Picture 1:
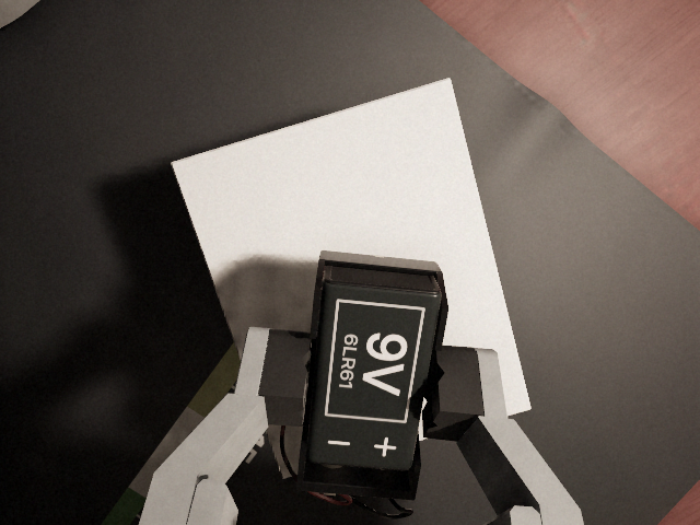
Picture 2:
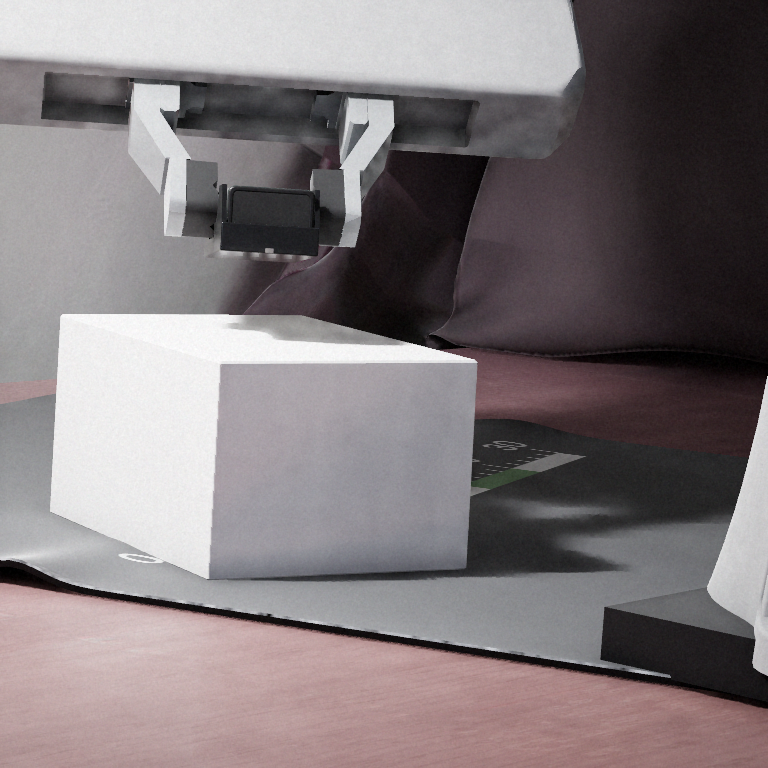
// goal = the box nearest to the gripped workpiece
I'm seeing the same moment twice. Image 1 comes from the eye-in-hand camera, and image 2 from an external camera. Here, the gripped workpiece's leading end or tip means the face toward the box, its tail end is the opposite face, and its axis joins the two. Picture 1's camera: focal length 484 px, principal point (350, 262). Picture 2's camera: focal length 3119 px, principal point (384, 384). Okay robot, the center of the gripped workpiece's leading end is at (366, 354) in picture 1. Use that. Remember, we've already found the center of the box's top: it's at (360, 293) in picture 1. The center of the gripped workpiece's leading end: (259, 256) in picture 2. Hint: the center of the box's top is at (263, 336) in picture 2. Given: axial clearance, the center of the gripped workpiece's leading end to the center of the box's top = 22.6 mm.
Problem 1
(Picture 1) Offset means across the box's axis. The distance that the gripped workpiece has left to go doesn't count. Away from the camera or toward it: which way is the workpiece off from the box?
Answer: away
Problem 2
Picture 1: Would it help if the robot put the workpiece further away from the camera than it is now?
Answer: No
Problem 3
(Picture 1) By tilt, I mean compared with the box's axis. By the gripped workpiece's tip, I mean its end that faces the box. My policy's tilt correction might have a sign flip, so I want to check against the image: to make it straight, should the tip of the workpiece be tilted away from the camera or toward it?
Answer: The tip should be tilted away from the camera.
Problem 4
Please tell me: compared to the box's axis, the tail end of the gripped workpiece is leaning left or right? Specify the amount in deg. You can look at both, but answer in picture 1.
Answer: 2° left
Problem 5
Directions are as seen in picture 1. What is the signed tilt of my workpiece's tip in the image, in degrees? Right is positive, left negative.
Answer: 2°
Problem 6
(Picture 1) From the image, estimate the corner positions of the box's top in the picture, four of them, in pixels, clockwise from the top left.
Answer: (168, 161), (451, 75), (533, 411), (281, 481)
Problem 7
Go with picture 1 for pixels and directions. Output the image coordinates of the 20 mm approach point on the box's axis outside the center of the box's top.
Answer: (363, 310)
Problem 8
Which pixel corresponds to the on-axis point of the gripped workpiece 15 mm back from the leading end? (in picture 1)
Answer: (368, 385)
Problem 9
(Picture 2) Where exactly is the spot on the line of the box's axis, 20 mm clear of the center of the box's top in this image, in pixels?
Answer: (268, 269)
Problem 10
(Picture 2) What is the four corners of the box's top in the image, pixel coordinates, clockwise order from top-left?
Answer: (58, 313), (302, 314), (479, 360), (219, 361)
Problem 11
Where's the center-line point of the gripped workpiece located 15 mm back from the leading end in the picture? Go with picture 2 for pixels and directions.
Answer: (262, 207)
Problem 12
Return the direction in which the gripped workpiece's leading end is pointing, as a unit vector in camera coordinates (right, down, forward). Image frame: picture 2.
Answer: [-0.05, 1.00, 0.00]
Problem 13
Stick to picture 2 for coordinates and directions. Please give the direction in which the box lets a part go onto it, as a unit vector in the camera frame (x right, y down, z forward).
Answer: [-0.07, 0.99, 0.13]
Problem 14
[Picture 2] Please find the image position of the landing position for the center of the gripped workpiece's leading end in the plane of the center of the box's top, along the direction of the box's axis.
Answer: (254, 331)
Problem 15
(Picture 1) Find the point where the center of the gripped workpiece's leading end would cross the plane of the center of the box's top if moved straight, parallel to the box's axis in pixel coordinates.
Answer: (362, 328)
